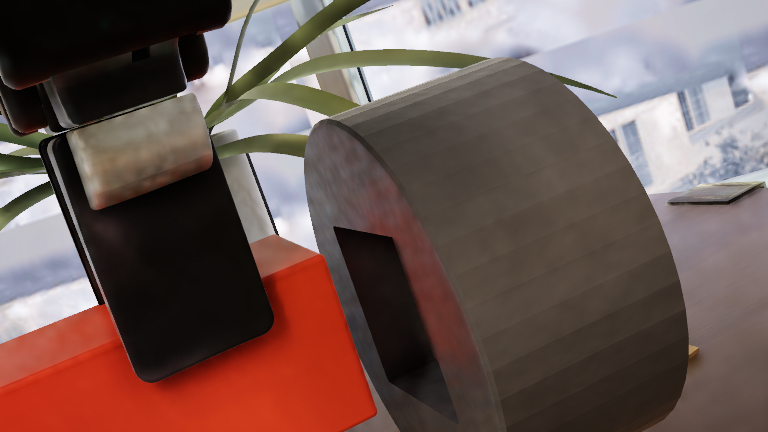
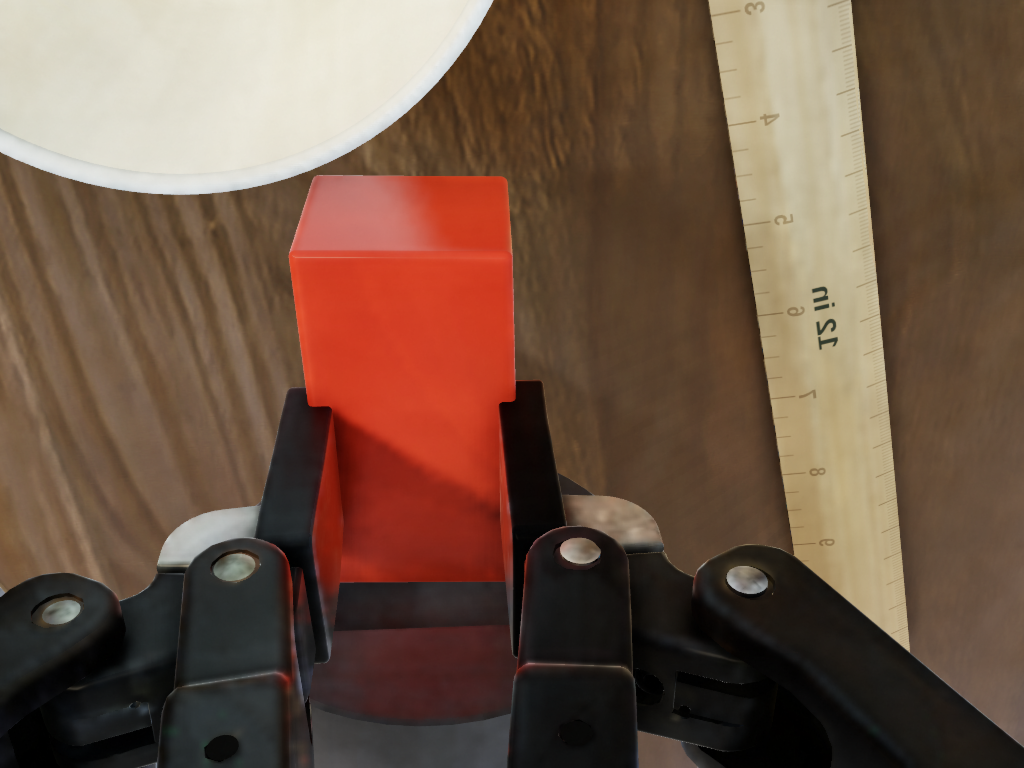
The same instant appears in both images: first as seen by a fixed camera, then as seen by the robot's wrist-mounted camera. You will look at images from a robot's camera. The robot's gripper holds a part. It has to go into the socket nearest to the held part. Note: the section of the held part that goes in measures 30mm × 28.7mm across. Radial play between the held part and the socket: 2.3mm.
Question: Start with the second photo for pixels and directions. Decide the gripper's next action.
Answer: Roll the part 3 deg anticlockwise, as seen from its rear end. Move the part 4.9 mm further from the camera. Then guide it straight in.
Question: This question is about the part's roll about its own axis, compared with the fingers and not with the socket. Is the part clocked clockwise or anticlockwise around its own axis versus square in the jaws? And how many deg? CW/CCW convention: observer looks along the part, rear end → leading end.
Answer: Clockwise, 2 deg
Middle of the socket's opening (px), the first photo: (391,317)
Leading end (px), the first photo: (324,317)
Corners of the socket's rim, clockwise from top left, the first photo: (332,225), (395,237), (460,426), (388,381)
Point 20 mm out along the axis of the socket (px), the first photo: (288,363)
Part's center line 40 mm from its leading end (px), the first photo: (100,415)
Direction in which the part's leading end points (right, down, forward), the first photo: [0.88, -0.36, 0.31]
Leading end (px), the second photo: (428,527)
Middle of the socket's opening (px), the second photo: (429,561)
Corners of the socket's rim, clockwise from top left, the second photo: (334,507), (519,502), (537,623), (325,631)
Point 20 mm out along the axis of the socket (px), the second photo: (428,468)
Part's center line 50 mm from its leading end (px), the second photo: (421,253)
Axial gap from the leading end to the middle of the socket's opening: 11.4 mm
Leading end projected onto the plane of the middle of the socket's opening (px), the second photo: (428,580)
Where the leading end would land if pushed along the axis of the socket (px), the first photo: (382,292)
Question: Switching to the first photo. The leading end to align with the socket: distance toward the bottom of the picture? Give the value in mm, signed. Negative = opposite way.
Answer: 4.7
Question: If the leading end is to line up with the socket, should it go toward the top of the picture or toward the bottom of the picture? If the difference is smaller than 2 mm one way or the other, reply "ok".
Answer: Down
